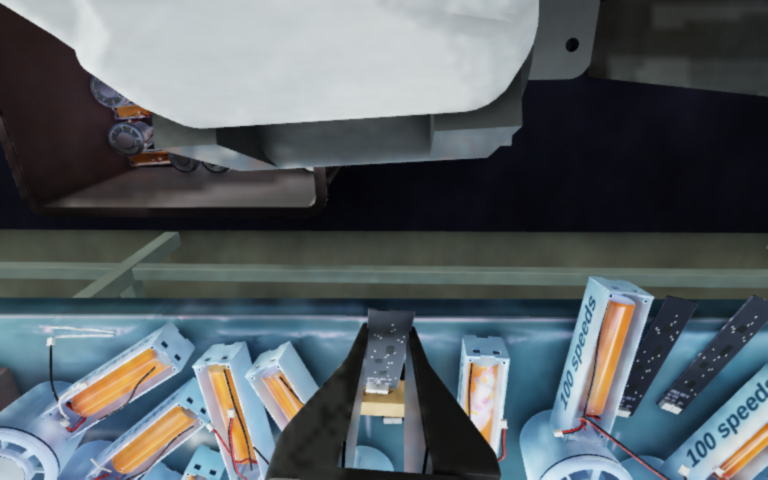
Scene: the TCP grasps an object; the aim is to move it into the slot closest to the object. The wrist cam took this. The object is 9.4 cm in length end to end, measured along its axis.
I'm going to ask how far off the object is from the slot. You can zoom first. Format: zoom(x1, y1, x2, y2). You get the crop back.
zoom(310, 300, 420, 410)
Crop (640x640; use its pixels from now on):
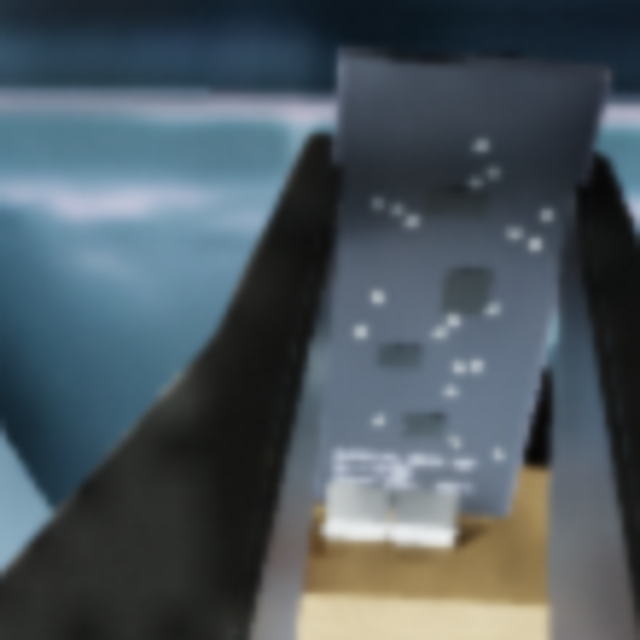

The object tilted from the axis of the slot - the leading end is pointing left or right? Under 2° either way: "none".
Left

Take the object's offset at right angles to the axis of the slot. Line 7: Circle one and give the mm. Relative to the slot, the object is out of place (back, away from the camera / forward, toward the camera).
Forward, toward the camera, 3.5 mm

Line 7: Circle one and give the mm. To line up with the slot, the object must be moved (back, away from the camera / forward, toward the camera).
Back, away from the camera, 3.5 mm

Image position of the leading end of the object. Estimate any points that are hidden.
(410, 523)

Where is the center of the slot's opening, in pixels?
(396, 535)

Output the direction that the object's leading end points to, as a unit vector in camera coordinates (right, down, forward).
[-0.06, 0.61, 0.79]

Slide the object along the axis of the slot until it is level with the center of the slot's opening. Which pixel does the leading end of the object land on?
(413, 567)

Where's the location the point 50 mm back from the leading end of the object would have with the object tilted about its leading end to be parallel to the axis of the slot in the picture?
(394, 317)
